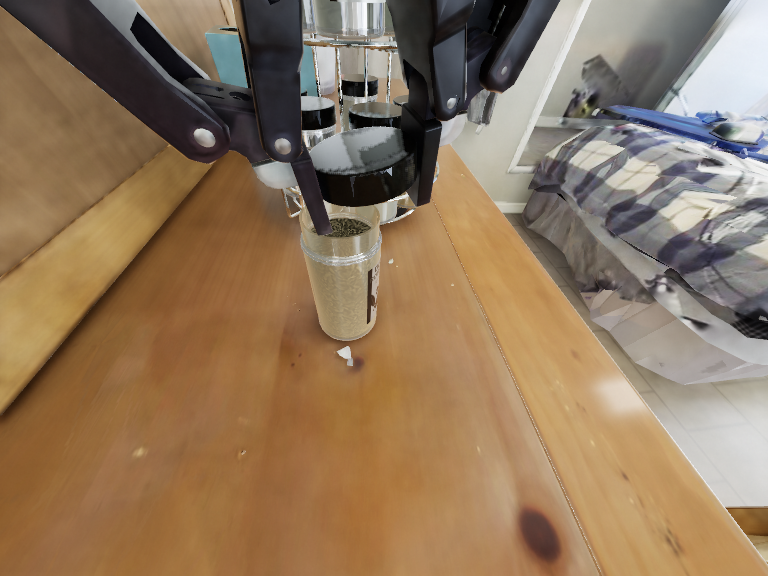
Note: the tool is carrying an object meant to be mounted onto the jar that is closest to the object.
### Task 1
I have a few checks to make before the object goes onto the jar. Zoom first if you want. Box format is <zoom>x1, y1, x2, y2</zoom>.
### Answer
<zoom>260, 100, 500, 340</zoom>
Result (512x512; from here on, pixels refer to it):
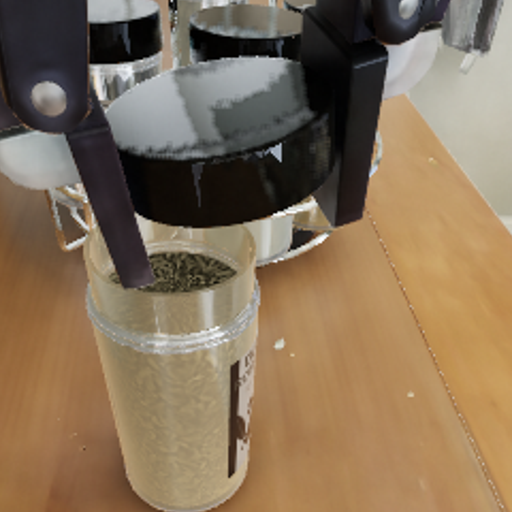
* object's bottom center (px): (226, 166)
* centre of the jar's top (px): (171, 244)
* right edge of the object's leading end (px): (334, 148)
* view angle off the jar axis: 57.9°
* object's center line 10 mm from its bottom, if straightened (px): (226, 114)
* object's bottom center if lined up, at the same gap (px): (164, 161)
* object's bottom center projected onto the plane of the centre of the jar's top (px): (225, 248)
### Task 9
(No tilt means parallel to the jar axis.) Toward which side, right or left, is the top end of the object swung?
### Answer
left
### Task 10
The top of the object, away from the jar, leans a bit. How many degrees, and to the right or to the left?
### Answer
10.5° to the left
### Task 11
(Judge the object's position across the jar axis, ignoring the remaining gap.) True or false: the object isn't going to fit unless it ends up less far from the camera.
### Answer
False
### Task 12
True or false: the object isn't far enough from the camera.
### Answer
True
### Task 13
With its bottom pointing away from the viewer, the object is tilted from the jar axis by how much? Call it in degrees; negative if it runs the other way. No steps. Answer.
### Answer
1.5
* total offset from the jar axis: 12.6 mm
